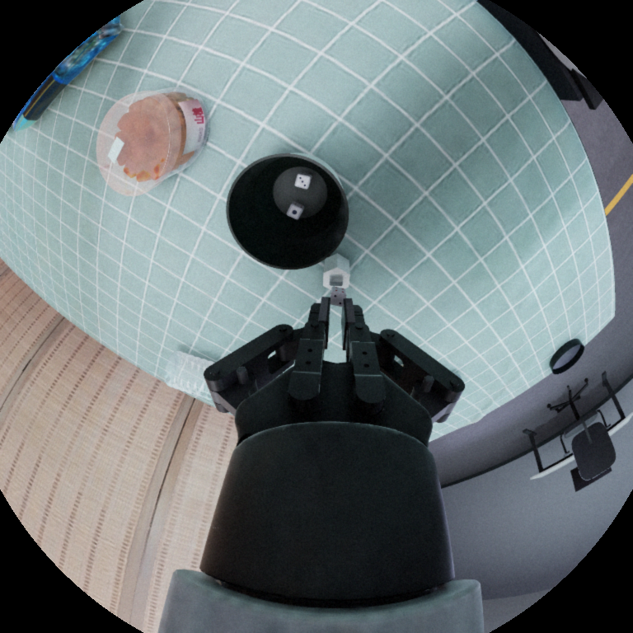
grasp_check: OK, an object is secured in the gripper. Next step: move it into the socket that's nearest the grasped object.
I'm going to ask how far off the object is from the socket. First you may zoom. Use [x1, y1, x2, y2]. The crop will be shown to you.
[290, 230, 390, 330]
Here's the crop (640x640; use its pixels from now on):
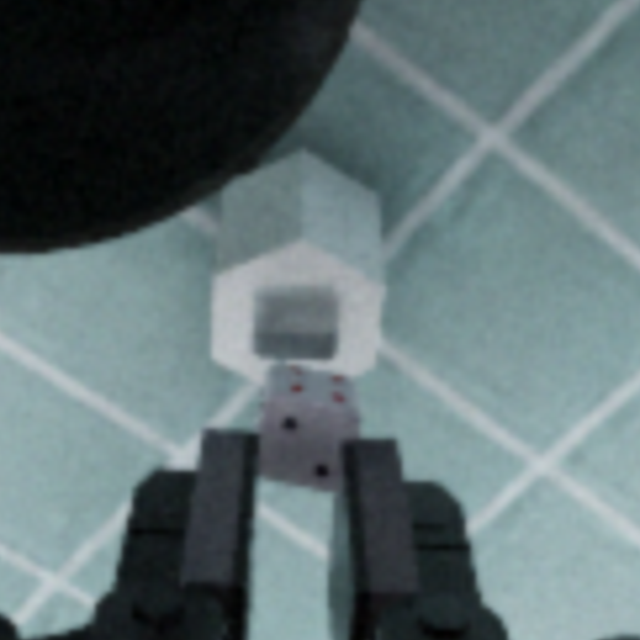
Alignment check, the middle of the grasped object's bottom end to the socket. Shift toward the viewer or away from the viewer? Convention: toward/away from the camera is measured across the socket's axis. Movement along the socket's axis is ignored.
away
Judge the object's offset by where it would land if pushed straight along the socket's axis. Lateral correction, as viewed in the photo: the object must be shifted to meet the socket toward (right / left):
Left
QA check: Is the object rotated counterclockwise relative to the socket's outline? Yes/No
No
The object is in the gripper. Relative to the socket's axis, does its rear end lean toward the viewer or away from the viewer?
toward
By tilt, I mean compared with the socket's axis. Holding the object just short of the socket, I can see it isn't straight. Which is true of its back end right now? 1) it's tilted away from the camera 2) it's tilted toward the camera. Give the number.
2
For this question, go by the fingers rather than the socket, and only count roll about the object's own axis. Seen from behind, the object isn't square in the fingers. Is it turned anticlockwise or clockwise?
clockwise
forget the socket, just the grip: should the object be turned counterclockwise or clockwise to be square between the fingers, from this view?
counterclockwise
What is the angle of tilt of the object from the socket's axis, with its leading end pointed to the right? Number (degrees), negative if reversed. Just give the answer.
-1
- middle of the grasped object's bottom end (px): [305, 405]
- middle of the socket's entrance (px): [296, 323]
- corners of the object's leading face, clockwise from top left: [270, 353], [362, 374], [338, 455], [249, 436]
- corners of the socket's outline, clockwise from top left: [253, 282], [343, 288], [336, 362], [249, 357]
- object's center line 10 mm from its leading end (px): [305, 442]
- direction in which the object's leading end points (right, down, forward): [0.07, -0.51, 0.86]
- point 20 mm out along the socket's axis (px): [294, 406]
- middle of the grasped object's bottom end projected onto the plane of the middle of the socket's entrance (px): [306, 284]
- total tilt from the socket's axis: 10°
